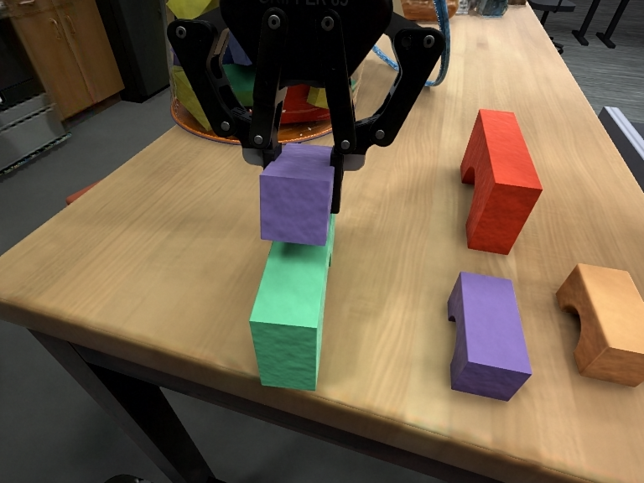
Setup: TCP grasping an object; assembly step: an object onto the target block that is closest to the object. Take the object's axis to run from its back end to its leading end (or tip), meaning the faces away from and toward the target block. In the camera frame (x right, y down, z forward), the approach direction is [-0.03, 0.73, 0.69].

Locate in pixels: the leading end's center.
[302, 216]

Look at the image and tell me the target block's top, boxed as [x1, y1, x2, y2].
[247, 169, 338, 328]

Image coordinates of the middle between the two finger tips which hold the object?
[304, 207]

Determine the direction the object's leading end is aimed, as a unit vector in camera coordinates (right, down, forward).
[-0.06, 0.88, 0.47]

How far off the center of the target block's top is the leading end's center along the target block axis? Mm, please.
12.6 mm

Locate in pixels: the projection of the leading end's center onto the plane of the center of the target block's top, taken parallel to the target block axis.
[303, 230]

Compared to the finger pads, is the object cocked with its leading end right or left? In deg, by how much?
Left, 2°

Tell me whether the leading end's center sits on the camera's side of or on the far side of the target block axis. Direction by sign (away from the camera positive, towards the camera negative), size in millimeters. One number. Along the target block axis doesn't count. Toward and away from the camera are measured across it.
0.1

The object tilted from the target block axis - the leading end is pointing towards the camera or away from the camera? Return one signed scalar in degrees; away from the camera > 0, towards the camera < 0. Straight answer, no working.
-15

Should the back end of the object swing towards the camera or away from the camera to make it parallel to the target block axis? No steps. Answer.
Towards

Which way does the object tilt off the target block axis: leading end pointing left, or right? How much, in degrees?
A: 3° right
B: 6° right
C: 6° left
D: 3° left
D

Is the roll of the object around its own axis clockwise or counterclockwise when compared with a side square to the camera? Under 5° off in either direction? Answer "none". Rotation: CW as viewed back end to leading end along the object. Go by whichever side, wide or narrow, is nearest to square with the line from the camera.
Clockwise
